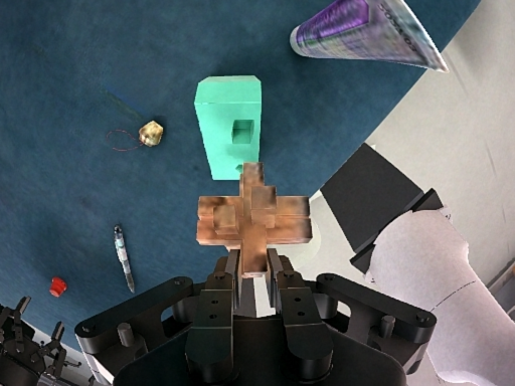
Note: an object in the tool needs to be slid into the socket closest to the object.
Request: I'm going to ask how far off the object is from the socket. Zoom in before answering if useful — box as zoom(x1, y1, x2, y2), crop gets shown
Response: zoom(130, 90, 350, 310)
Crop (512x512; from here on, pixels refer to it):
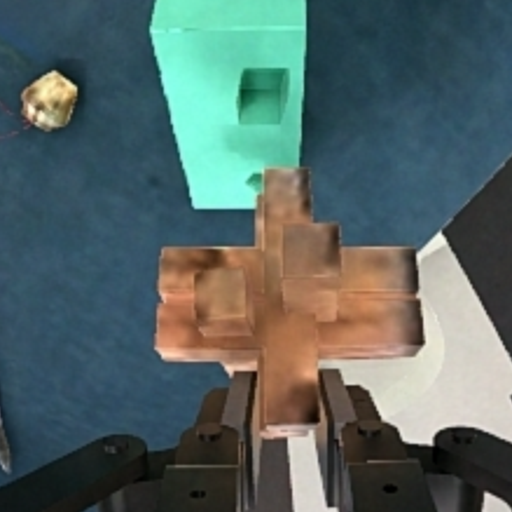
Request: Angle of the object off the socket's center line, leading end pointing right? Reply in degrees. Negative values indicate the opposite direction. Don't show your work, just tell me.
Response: 0
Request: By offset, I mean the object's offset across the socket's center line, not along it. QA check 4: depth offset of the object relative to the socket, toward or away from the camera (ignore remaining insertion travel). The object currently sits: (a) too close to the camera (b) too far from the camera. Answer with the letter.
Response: b
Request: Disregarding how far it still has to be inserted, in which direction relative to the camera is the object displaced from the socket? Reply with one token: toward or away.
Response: away
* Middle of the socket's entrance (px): (262, 98)
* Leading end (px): (281, 191)
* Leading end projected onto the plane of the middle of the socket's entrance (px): (281, 116)
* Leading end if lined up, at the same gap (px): (261, 174)
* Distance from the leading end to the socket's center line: 0.0114 m
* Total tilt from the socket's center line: 1 degree
